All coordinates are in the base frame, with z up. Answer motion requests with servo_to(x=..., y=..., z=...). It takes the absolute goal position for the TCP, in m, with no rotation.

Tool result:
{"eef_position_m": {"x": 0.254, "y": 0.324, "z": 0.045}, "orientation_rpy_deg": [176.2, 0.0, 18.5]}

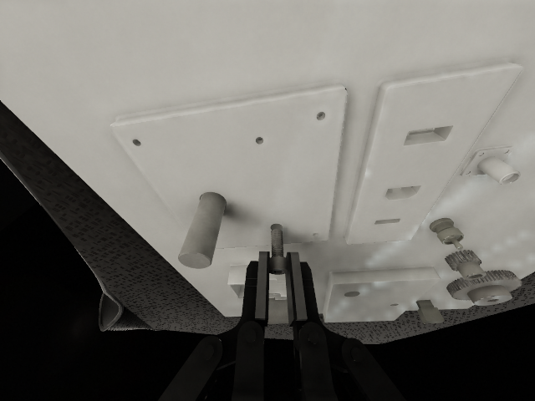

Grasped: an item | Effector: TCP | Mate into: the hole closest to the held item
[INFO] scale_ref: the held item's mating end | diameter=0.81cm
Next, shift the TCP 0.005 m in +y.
servo_to(x=0.254, y=0.329, z=0.045)
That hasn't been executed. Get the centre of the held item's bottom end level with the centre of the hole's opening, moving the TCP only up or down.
servo_to(x=0.254, y=0.324, z=0.040)
